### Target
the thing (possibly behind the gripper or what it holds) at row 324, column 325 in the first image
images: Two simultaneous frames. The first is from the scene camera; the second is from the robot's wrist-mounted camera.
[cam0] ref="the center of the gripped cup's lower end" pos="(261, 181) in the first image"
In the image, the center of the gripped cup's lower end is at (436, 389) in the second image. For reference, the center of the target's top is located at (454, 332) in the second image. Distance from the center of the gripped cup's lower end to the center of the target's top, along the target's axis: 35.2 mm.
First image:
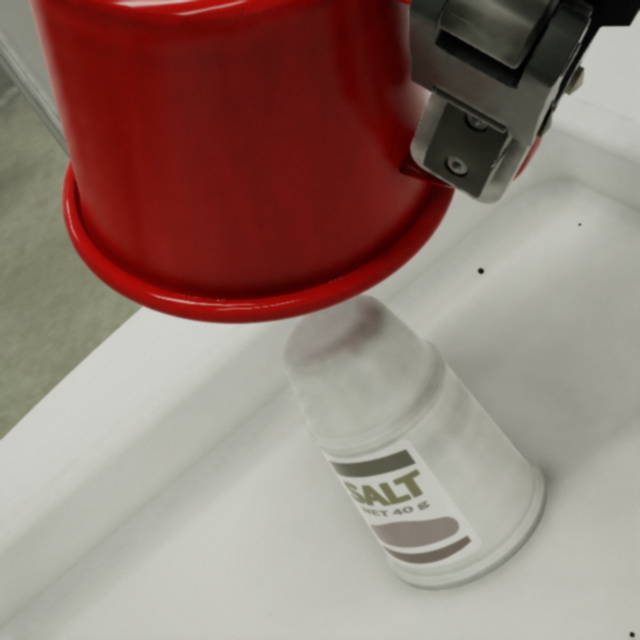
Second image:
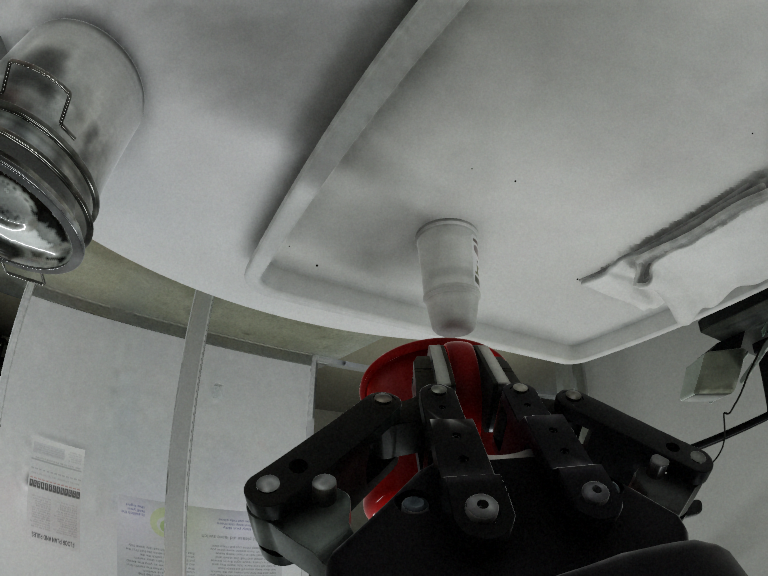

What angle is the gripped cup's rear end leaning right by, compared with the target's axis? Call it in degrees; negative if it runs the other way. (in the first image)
18
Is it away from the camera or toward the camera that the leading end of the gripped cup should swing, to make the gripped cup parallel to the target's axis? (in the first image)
Toward
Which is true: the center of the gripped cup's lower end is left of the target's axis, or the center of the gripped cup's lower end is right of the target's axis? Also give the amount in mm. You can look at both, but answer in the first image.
Right, 6.7 mm
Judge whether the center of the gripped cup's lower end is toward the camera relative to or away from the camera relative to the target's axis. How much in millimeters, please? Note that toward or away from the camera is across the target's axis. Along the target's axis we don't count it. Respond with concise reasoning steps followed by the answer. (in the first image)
The first image: leading end at (261, 181), target at (325, 324)
The second image: leading end at (436, 389), target at (454, 332)
Let g be the gap along the axis, d the offset away from the first image's camera, and s the offset to the right in the first image
s ≈ 6.7 mm
In the first image it looks 35.6 mm out along the axis: 0.87 g + 0.5 d = 35.6
In the second image it looks -12.3 mm across the axis (right is positive): -0.79 d - 0.61 s = -12.3
Solving: g = 34.9 mm, d = 10.4 mm
Answer: Away, 10.4 mm
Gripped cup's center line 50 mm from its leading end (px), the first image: (230, 9)
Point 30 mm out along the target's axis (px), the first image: (259, 231)
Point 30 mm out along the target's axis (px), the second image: (456, 379)
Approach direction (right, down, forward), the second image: [0.02, -0.90, 0.45]
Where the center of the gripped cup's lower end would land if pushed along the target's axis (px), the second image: (434, 334)
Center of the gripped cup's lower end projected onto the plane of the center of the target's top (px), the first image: (336, 291)
